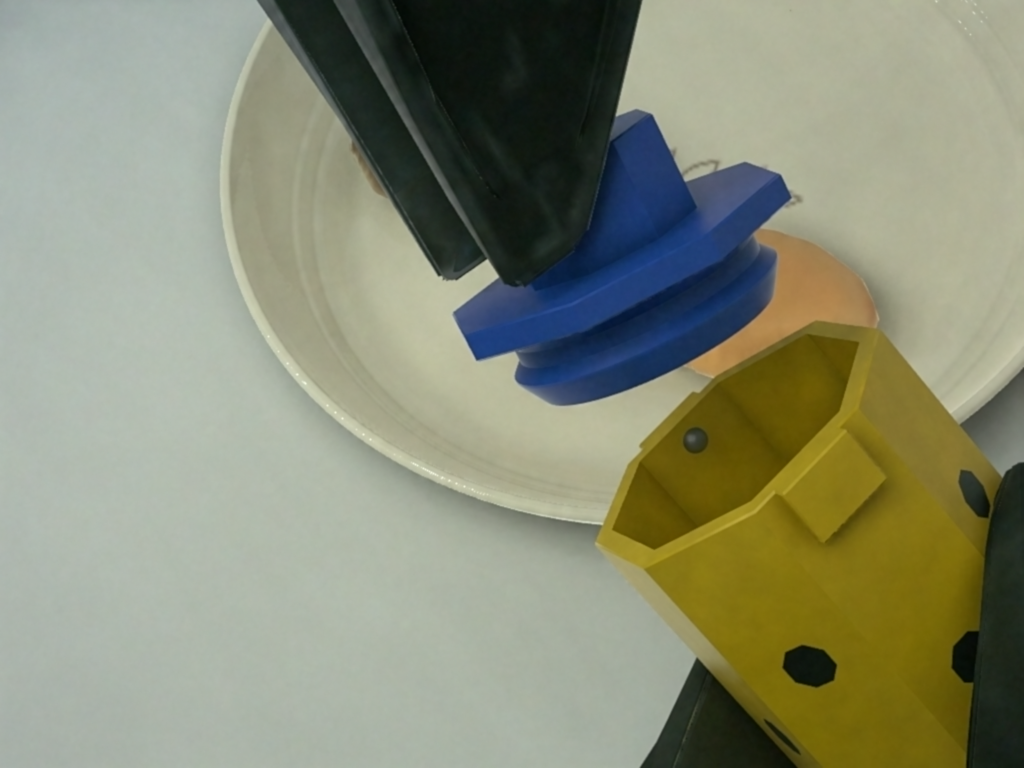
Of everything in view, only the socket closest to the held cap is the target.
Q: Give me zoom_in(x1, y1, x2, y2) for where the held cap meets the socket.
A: zoom_in(340, 80, 930, 670)
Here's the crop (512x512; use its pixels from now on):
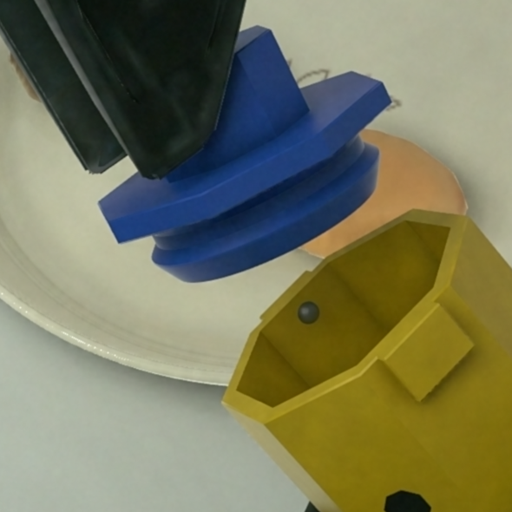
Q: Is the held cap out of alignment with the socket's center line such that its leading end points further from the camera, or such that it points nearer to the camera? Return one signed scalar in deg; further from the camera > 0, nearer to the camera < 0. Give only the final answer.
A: -3
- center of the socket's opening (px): [340, 310]
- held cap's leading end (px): [276, 228]
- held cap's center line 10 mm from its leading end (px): [248, 171]
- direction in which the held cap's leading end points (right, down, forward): [0.45, 0.87, 0.22]
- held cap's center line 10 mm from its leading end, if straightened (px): [235, 181]
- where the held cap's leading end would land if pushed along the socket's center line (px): [345, 308]
